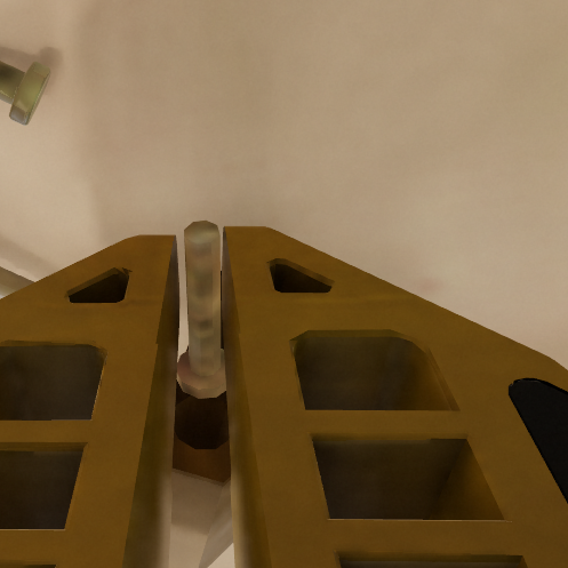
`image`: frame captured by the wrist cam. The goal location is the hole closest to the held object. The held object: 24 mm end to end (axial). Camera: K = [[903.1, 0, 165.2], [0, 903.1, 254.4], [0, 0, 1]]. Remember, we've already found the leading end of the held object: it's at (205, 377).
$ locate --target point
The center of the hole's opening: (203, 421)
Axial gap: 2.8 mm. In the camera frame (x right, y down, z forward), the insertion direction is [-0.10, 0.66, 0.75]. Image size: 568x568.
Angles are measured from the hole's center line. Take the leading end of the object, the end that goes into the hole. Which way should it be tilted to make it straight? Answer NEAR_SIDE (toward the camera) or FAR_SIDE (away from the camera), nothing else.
FAR_SIDE
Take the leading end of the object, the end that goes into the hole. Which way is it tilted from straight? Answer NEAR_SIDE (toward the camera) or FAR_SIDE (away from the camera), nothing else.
NEAR_SIDE
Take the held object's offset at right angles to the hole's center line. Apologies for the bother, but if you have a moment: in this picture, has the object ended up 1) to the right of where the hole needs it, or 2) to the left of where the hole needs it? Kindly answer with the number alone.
2
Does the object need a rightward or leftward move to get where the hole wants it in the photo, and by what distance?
Rightward, 1.0 mm
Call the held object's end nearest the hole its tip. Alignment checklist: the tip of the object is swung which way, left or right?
right
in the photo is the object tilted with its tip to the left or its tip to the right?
right
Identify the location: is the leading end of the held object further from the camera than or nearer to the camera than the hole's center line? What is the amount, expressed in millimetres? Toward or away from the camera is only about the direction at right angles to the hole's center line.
4.3 mm further
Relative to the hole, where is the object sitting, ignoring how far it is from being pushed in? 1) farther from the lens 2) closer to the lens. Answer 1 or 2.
1
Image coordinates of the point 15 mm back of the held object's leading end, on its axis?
(203, 287)
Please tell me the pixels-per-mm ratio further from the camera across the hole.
7.3
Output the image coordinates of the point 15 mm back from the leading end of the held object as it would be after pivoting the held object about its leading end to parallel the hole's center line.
(223, 299)
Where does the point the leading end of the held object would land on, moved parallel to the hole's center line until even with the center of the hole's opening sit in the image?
(202, 389)
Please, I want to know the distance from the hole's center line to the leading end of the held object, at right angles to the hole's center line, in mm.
4.4
